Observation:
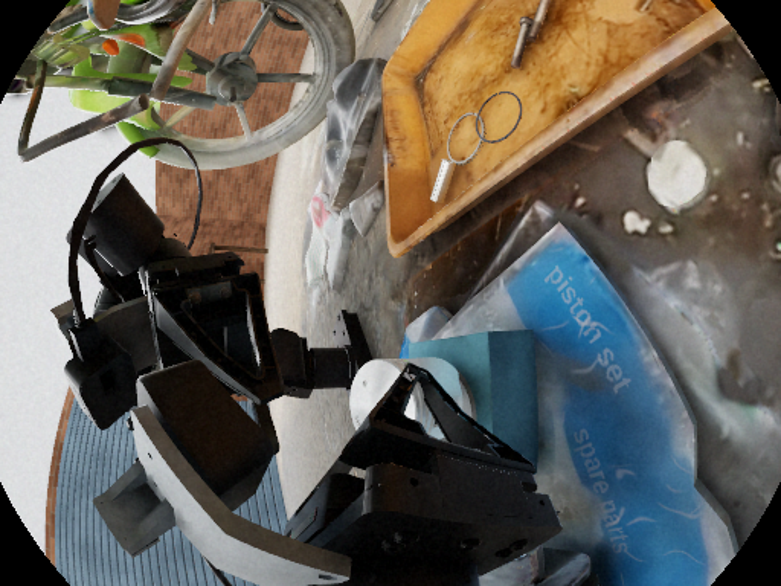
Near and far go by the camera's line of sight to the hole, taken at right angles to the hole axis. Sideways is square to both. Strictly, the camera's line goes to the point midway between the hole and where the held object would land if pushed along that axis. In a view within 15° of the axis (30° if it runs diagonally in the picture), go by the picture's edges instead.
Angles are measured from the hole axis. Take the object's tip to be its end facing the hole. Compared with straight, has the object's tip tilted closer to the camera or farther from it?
Farther from the camera.
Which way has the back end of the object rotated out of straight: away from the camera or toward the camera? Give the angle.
Toward the camera, 17°
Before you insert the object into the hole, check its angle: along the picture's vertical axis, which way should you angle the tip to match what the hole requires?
Down
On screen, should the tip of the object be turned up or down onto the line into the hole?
down
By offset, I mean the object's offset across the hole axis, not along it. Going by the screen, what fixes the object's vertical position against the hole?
Bring it lower
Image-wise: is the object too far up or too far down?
Too far up
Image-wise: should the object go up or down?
Down
